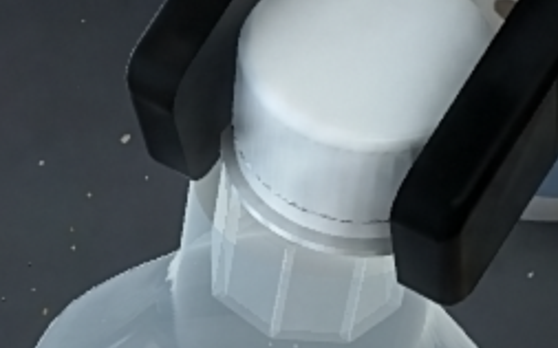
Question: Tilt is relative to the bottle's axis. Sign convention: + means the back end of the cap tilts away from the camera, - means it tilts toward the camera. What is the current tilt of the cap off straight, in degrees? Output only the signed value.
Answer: -5
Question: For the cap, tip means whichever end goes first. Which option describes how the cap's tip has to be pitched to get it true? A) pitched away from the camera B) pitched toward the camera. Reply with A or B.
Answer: B
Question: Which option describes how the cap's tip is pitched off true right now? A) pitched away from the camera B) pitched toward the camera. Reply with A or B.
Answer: A
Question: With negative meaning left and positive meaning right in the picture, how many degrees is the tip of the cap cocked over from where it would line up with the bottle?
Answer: 3°
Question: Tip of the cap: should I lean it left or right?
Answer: Left.
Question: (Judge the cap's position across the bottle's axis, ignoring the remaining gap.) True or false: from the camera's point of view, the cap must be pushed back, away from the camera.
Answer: True
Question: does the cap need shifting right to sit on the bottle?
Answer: no
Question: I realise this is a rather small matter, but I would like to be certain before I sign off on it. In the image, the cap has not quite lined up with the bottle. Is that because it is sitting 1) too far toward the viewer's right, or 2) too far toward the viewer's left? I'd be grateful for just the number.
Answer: 1
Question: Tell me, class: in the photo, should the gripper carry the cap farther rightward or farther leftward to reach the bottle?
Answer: It should carry it farther leftward.
